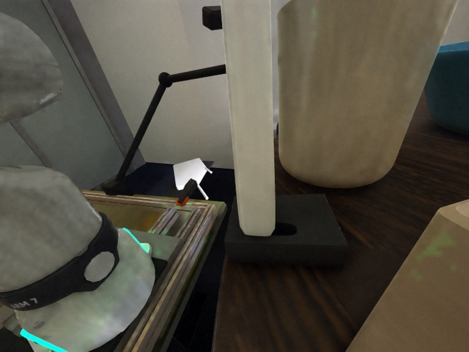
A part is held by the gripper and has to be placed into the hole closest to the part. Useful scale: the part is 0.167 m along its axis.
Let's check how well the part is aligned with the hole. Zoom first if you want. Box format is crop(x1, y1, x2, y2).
crop(170, 110, 320, 260)
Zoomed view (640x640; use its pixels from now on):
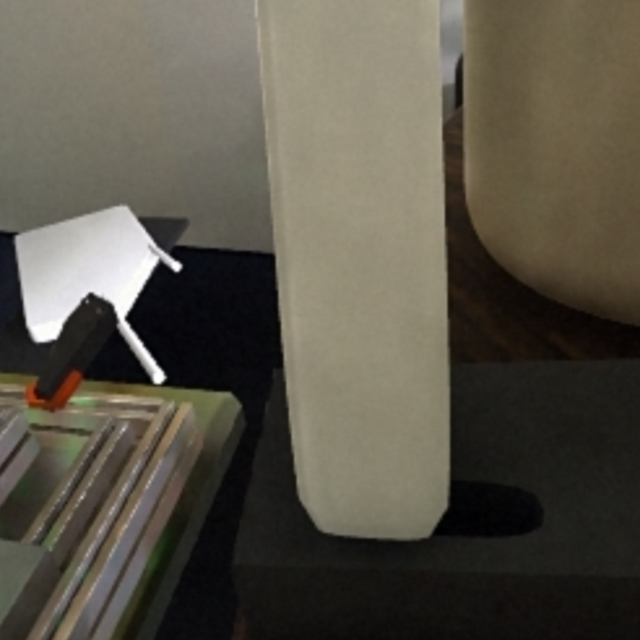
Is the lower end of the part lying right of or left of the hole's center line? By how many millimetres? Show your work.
Lower end at (373, 527), hole at (446, 506)
Gap along the axis ≈ 1.4 mm
Pushed straight in, it lands at (374, 536)
Its miss has a component of 73.7 px left
Scale that way ≈ 9.48 px/mm
Offset = 73.7 / 9.48 = 7.8 mm
So: 7.8 mm left
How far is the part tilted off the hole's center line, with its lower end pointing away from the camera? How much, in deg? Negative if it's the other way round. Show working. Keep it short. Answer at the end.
Lower end at (373, 527)
30 mm back along its center line: (360, 297)
If it were straight, that would be at (345, 287)
The difference has a component of 11.1 px towards the camera
At about 6.76 px/mm, that's 11.1 / 6.76 = 1.6 mm
Its rear end leans asin(1.6 / 30) = 3° that way, so its lower end points away from the camera
So: +3
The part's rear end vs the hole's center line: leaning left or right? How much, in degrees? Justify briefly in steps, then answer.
Lower end at (373, 527)
30 mm back along its center line: (360, 297)
If it were straight, that would be at (345, 287)
The difference has a component of 15.6 px right
At about 12.27 px/mm, that's 15.6 / 12.27 = 1.3 mm
Its rear end leans asin(1.3 / 30) = 2° that way, so its lower end points left
So: 2° right
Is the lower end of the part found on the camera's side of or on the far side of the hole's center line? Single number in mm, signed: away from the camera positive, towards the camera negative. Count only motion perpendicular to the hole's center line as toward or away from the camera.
-3.7
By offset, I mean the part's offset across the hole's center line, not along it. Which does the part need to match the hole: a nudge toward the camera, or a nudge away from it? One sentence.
It needs a nudge away from the camera.
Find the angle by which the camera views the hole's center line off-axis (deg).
40
